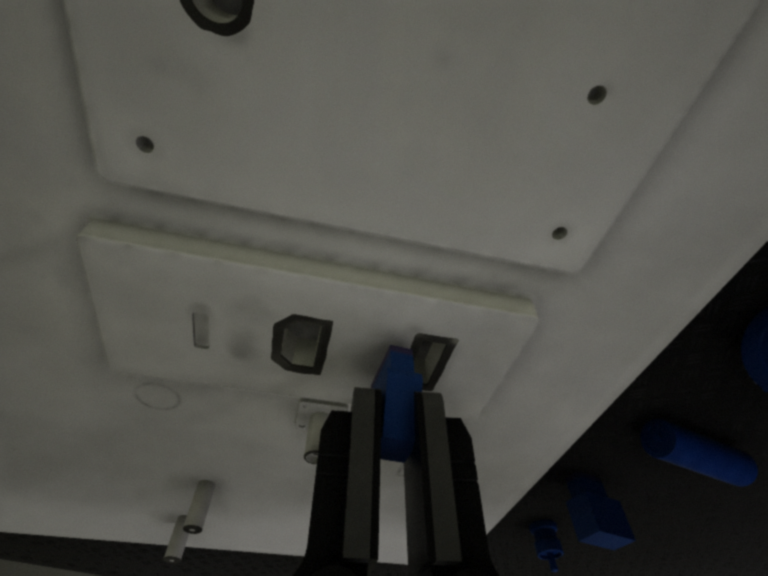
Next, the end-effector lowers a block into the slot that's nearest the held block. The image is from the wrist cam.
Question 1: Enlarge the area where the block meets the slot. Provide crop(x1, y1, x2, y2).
crop(260, 310, 480, 530)
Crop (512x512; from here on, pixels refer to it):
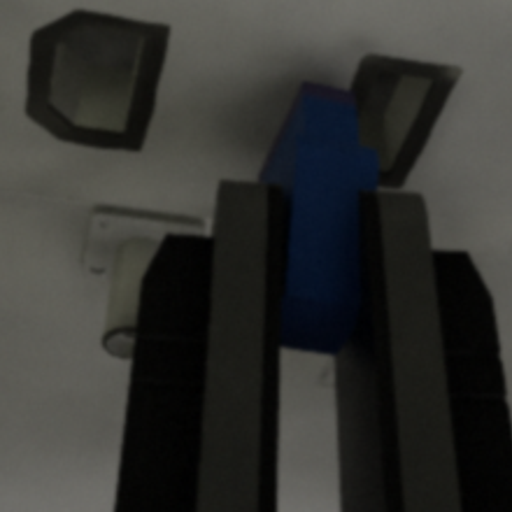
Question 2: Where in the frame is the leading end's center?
(304, 135)
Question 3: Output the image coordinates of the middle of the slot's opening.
(384, 126)
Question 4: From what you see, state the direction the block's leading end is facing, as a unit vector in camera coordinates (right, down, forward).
[-0.01, -0.63, 0.78]
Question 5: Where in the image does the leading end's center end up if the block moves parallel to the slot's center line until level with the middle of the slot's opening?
(304, 116)
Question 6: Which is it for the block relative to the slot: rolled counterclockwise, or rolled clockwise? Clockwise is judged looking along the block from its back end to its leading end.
Clockwise
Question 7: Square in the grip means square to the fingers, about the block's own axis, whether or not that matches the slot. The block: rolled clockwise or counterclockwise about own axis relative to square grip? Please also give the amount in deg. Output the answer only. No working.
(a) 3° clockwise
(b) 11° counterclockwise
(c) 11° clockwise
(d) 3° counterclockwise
c
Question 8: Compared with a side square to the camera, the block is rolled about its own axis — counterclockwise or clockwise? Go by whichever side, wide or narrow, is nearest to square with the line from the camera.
Clockwise
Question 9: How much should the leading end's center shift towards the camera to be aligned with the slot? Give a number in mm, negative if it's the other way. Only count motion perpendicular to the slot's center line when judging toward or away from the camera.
-3
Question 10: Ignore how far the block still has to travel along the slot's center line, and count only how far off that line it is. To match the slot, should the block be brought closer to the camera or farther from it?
Farther
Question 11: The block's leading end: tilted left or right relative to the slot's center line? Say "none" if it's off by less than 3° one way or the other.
none
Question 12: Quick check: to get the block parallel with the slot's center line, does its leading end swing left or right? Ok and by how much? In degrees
0°
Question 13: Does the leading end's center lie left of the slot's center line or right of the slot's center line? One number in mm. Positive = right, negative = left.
-10
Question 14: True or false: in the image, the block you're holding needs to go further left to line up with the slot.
False
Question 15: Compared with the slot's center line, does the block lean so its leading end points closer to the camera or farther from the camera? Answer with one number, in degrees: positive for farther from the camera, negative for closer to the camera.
1
